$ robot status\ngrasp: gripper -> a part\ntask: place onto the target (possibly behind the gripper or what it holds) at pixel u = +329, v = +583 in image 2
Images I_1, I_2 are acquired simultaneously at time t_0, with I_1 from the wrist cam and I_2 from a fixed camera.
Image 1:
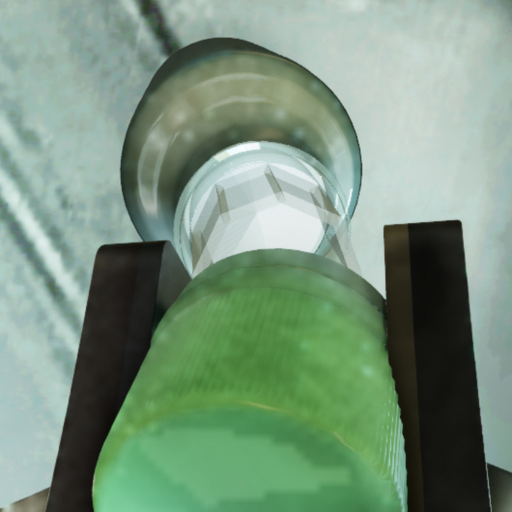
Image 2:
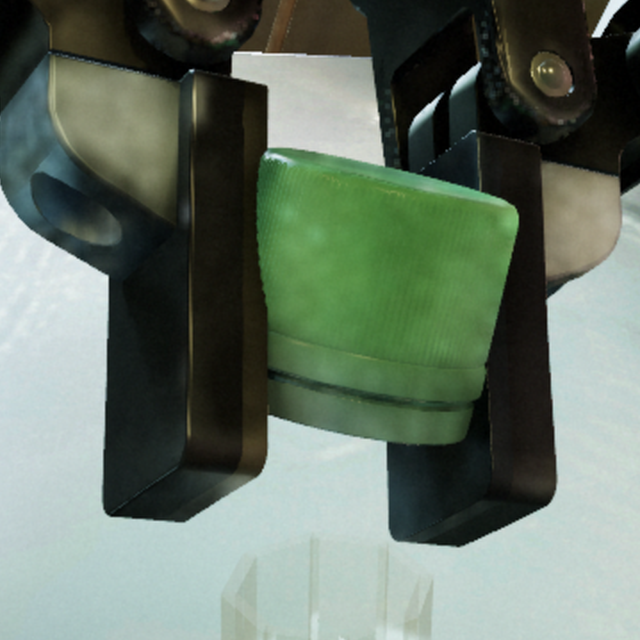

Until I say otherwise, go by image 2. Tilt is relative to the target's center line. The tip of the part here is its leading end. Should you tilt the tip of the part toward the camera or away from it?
away
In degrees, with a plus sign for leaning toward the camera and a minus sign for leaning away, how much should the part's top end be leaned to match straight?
+16°
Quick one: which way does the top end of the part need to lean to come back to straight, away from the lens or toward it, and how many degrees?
Toward the lens, 16°
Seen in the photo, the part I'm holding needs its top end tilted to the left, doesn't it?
Yes
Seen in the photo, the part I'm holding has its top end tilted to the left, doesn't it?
No
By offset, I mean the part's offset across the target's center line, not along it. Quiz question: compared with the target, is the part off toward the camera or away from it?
Away from it
